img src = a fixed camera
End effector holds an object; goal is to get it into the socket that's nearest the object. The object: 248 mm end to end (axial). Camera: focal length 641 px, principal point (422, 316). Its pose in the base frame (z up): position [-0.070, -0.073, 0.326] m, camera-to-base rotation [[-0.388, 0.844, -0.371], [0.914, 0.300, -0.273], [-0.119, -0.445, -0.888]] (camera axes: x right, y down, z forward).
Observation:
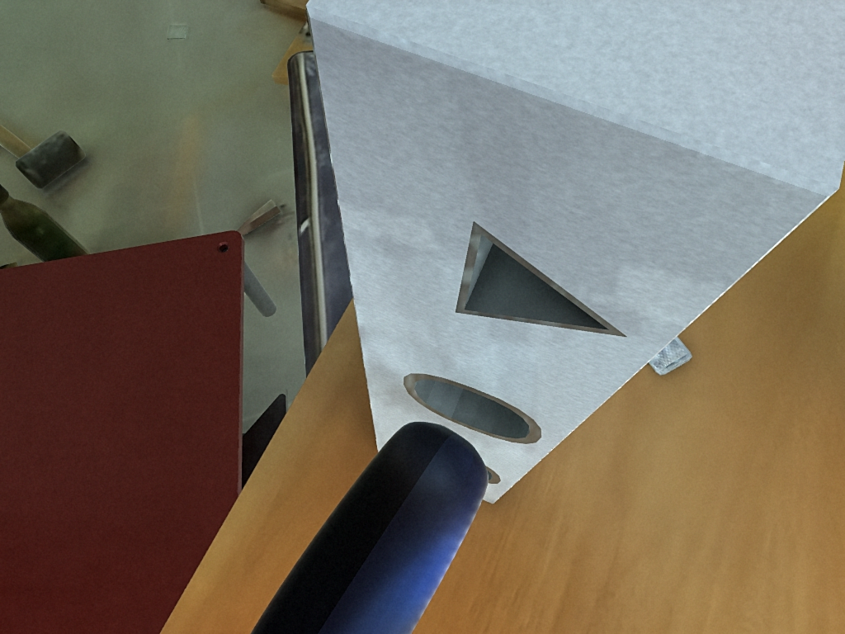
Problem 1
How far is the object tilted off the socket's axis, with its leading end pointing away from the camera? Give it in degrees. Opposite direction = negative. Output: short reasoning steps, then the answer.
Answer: If it were straight, the object would be seen about 77° from end-on
It's seen about 79° from end-on
Its back end leans 79 - 77 = 2° away from the camera, so its leading end points towards the camera
=> -2
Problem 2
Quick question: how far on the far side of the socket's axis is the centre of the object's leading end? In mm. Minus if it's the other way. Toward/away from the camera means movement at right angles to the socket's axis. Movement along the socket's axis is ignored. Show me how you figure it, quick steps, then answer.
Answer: Leading end at (455, 437), socket at (470, 410)
Gap along the axis ≈ 9.8 mm
Pushed straight in, it lands at (469, 404)
Its miss has a component of 5.0 px towards the camera
Scale that way ≈ 1.02 px/mm
Offset = 5.0 / 1.02 = 4.9 mm
=> -4.9
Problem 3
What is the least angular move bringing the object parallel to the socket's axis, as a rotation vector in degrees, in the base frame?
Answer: [0, 0, 10]
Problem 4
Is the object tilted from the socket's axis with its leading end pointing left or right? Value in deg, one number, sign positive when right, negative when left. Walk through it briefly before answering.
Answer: Leading end at (455, 437)
50 mm back along its center line: (346, 612)
If it were straight, that would be at (377, 631)
The difference has a component of 36.3 px left
At about 4.23 px/mm, that's 36.3 / 4.23 = 8.6 mm
Its back end leans asin(8.6 / 50) = 10° that way, so its leading end points right
=> 10
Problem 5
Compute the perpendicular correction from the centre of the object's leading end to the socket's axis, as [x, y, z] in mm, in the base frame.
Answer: [0.0, 0.2, -5.0]
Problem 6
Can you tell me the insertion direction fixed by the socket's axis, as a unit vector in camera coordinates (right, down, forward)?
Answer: [0.39, -0.84, 0.37]
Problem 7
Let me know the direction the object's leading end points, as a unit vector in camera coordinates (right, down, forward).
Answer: [0.54, -0.78, 0.31]
